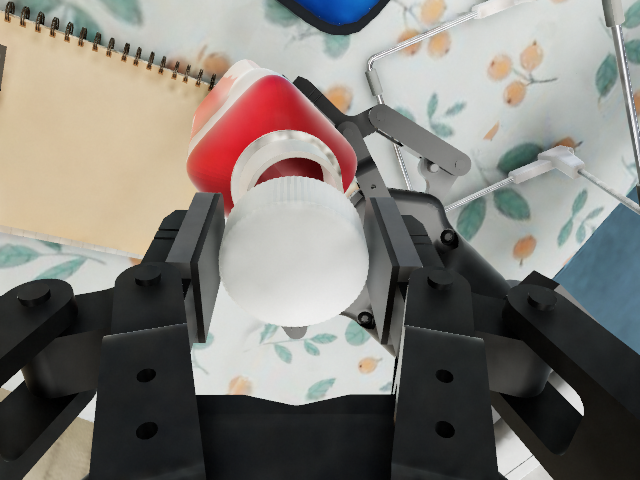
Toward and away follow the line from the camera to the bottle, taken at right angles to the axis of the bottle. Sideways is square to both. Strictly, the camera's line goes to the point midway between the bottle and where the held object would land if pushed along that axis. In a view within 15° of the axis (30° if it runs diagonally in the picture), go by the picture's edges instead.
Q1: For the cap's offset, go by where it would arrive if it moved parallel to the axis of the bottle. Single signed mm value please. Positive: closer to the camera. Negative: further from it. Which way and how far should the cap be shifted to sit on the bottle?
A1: 2.9
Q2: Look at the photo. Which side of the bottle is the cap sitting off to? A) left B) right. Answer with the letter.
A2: A
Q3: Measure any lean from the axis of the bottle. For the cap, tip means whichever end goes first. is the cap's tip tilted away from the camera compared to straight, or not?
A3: no
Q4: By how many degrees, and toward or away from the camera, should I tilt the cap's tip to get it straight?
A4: 2 degrees, away from the camera.
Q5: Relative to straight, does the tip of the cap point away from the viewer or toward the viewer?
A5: toward
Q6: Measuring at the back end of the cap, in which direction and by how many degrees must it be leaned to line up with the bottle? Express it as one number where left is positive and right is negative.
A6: -13°
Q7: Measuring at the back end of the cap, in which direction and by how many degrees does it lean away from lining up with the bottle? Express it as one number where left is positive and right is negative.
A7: +13°
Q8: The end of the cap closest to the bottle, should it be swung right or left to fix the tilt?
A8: It should be swung left.
